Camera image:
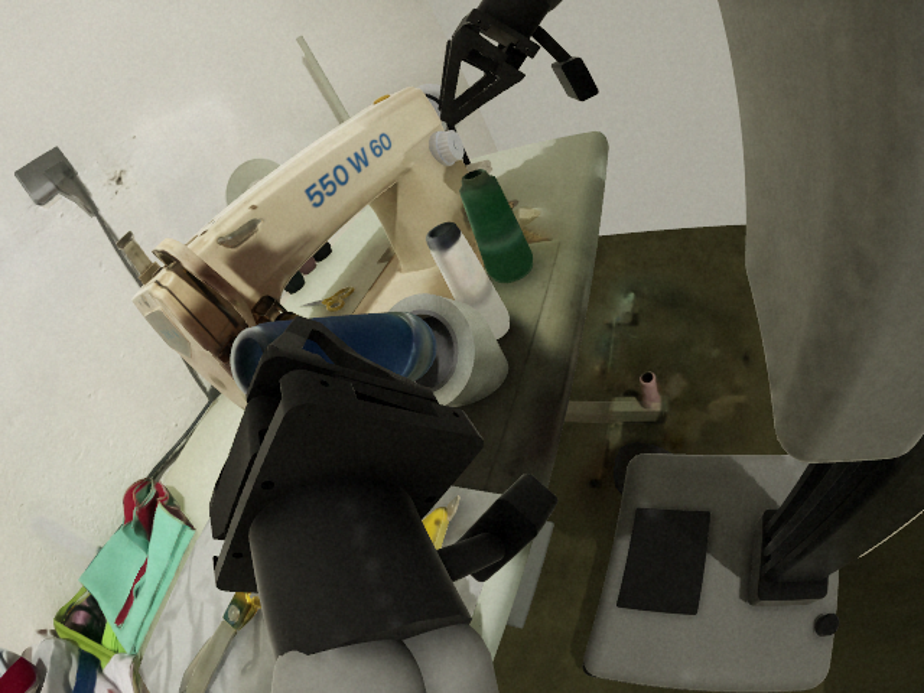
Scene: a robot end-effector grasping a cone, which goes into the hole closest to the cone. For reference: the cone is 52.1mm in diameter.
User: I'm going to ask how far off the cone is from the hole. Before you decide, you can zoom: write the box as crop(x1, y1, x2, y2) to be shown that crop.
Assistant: crop(160, 150, 550, 540)
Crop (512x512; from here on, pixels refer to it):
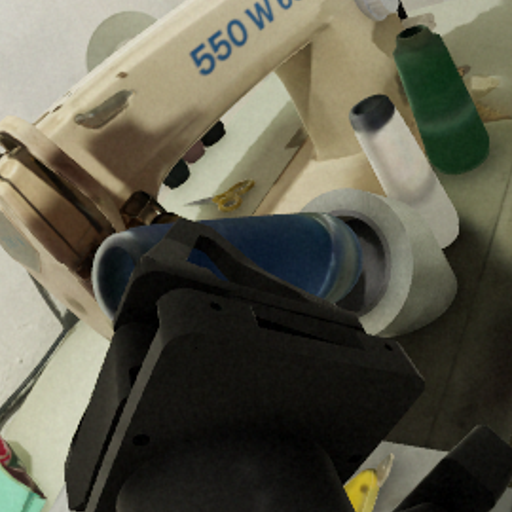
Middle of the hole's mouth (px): (341,265)
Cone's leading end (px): (326,258)
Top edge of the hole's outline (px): (342,215)
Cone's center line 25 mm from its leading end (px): (303,260)
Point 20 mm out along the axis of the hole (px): (322,264)
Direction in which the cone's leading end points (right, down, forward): [0.37, -0.05, 0.93]
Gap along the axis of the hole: 4.8 mm
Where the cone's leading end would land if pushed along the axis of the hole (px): (331,258)
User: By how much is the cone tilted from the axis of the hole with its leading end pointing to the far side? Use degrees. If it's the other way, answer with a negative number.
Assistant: 3
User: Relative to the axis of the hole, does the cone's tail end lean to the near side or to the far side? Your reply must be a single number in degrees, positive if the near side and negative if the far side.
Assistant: 3
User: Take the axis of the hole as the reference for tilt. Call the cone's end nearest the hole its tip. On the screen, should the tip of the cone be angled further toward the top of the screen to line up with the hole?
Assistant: No
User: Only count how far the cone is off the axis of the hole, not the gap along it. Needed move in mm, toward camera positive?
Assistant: 7.0 mm
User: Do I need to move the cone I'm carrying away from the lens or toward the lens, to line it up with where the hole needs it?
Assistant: I need to move it toward the lens.
